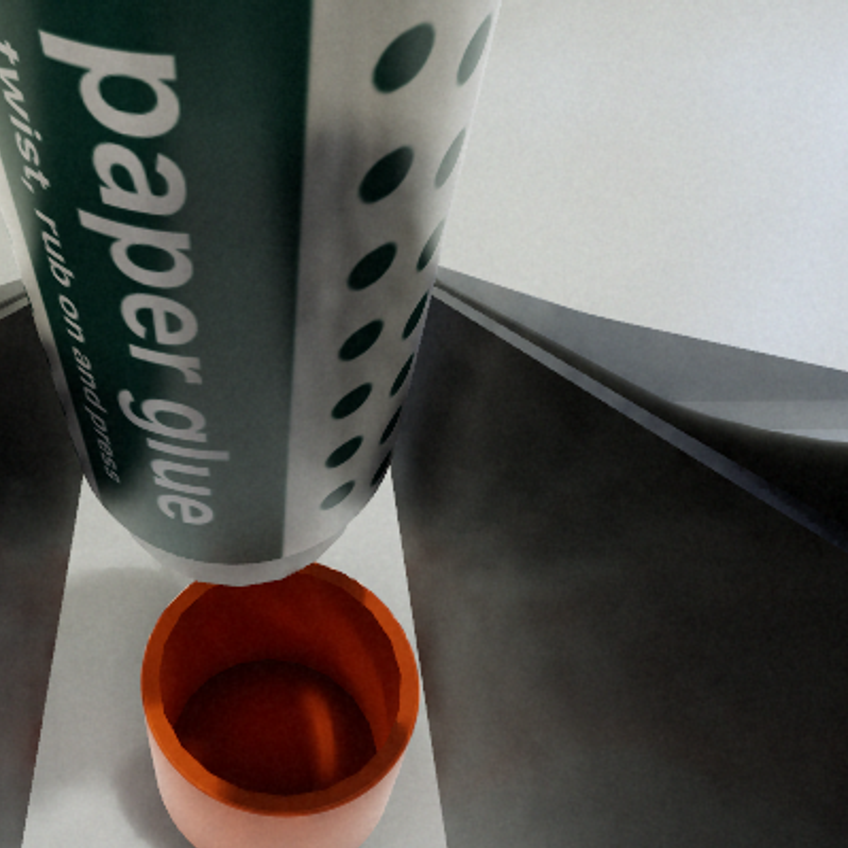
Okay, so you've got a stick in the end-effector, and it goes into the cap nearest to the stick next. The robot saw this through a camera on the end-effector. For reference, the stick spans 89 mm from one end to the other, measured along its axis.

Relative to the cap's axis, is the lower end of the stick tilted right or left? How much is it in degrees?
Right, 1°
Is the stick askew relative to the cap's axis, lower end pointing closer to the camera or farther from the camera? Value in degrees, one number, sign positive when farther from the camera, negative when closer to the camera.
8
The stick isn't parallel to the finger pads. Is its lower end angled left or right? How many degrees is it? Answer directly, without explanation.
0°
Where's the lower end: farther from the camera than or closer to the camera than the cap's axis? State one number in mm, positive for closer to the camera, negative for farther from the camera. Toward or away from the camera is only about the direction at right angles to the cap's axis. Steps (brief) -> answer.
Lower end at [235, 467], cap at [278, 676]
Gap along the axis ≈ 21.5 mm
Pushed straight in, it lands at [235, 577]
Its miss has a component of 97.0 px farther from the camera
Scale that way ≈ 8.59 px/mm
Offset = 97.0 / 8.59 = 11.3 mm
So: -11.3
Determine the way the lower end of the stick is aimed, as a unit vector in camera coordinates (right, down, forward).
[0.08, 0.45, 0.89]
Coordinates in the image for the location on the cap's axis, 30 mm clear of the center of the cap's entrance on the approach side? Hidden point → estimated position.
[290, 527]
